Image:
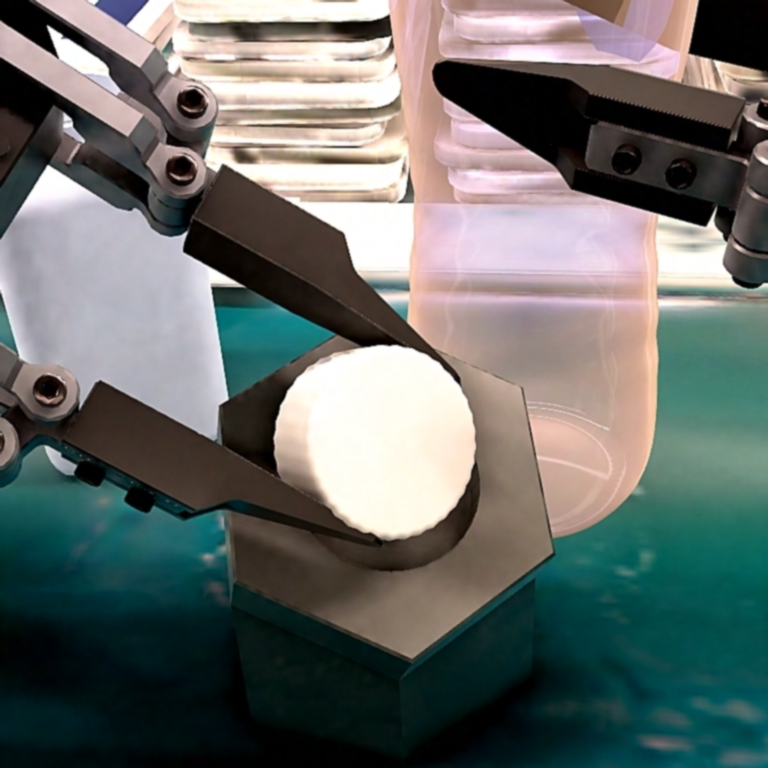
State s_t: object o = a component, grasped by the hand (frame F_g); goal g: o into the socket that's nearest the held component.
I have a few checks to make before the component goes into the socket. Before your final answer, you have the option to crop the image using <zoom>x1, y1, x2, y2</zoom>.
<zoom>30, 190, 460, 620</zoom>
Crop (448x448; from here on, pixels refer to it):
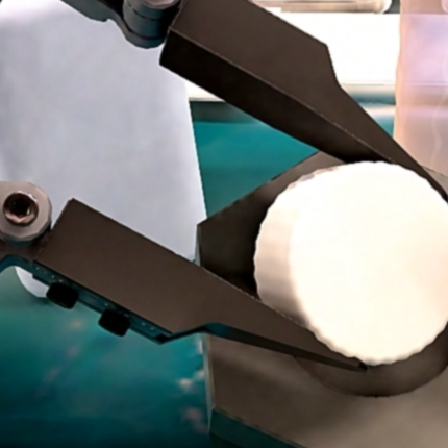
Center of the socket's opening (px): (371, 300)
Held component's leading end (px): (342, 263)
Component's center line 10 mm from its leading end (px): (368, 263)
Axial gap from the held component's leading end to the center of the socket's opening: 10.4 mm
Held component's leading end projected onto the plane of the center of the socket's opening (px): (335, 283)
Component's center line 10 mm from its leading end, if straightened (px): (349, 242)
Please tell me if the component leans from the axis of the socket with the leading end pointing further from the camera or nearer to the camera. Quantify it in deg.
12° further
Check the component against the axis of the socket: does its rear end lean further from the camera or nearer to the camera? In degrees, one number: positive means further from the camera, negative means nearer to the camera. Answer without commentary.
-12
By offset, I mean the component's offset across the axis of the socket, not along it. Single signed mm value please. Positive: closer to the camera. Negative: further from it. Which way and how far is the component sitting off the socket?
-0.7
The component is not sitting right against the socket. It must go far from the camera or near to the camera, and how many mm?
Near to the camera, by 0.7 mm.
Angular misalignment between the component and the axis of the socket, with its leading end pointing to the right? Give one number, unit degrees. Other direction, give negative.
-27
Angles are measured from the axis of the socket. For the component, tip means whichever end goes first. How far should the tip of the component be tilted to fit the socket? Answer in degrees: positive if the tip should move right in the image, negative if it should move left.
+27°
